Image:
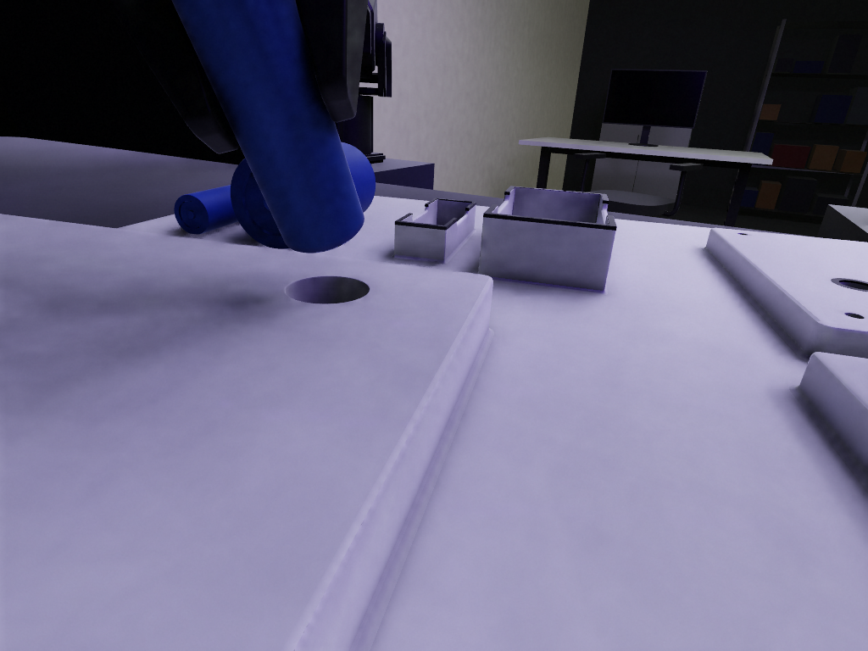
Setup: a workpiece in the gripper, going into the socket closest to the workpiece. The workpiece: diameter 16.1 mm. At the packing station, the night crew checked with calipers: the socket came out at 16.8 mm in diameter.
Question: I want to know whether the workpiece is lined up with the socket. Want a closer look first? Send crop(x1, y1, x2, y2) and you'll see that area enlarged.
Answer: crop(100, 0, 540, 440)
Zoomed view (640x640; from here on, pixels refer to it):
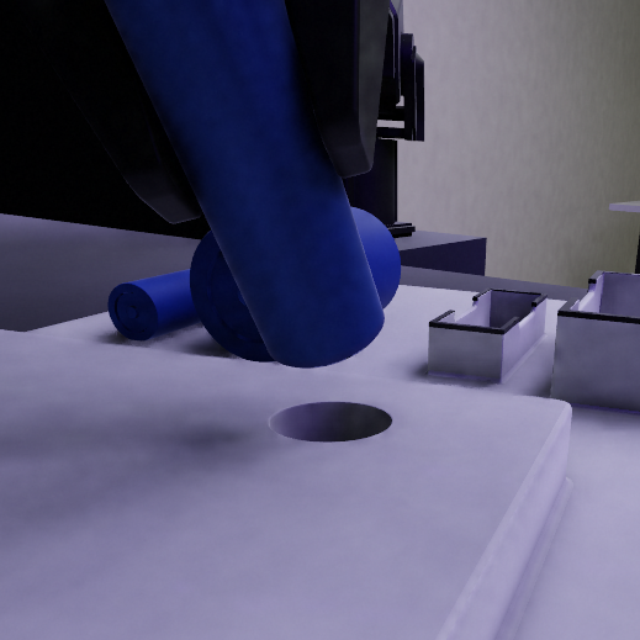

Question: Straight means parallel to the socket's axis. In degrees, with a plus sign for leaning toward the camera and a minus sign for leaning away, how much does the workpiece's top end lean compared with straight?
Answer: +20°

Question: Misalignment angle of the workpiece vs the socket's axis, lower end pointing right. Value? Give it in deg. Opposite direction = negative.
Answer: 16

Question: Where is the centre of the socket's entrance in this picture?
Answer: [331, 419]

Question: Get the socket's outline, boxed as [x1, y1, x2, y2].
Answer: [269, 401, 391, 440]

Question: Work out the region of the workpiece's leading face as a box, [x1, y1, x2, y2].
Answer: [268, 298, 385, 370]

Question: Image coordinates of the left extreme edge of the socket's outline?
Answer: [268, 420]

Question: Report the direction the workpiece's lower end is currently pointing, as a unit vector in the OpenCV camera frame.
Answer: [0.17, 0.69, 0.71]

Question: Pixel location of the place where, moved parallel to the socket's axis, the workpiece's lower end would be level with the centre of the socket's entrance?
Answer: [330, 420]

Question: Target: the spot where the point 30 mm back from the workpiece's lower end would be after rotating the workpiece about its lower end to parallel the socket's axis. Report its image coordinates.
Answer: [318, 80]

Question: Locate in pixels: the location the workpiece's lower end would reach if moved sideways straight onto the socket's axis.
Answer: [328, 332]

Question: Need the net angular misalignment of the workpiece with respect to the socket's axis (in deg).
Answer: 26°
